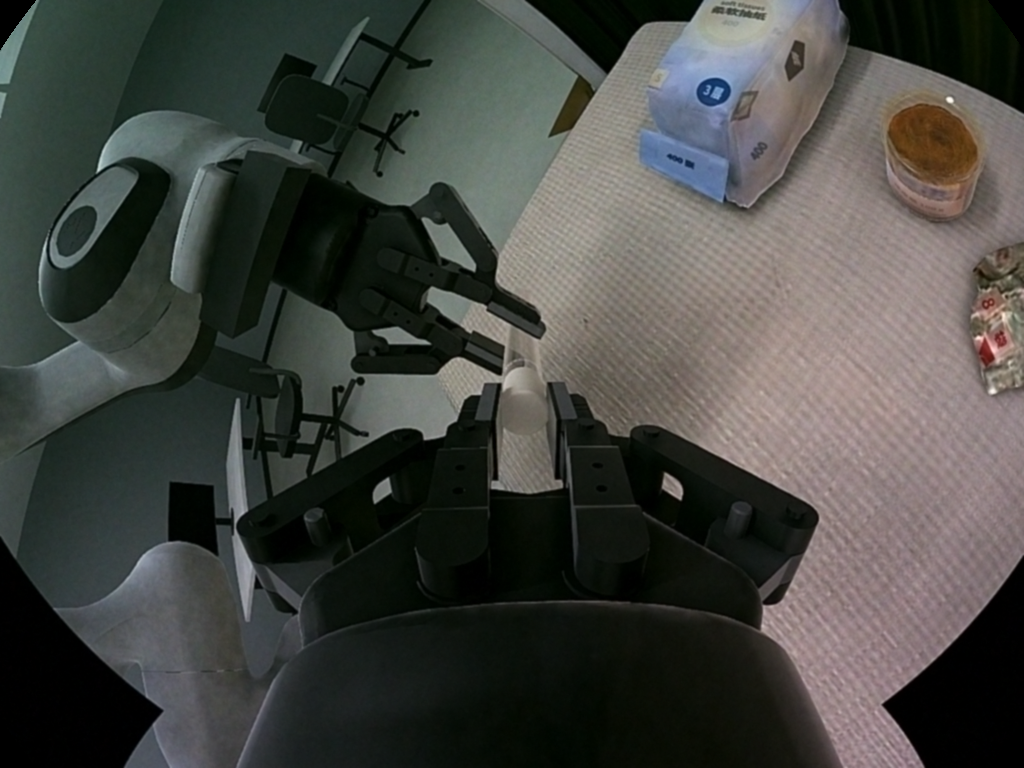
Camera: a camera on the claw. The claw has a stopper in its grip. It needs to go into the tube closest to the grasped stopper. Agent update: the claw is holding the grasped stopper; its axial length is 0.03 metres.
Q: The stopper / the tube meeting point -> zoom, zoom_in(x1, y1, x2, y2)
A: zoom_in(450, 300, 590, 440)
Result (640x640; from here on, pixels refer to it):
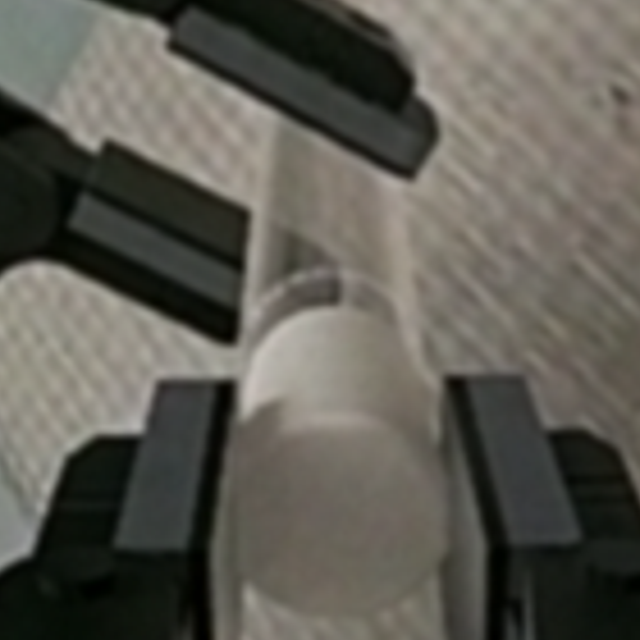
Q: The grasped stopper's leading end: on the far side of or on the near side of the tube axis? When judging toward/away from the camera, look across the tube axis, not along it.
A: Near side
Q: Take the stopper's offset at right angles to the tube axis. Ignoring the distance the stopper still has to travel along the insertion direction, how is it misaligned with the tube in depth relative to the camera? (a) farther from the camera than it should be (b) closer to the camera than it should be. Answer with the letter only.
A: b
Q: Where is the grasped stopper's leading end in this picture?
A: [333, 381]
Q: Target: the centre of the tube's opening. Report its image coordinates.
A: [330, 356]
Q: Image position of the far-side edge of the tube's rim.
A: [331, 429]
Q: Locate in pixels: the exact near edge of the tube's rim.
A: [329, 279]
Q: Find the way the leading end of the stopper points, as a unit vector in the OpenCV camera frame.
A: [0.01, -0.39, 0.92]
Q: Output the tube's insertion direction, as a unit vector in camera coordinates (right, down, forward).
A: [0.02, -0.40, 0.92]
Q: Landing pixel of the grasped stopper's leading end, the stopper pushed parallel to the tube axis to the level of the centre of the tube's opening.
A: [332, 293]
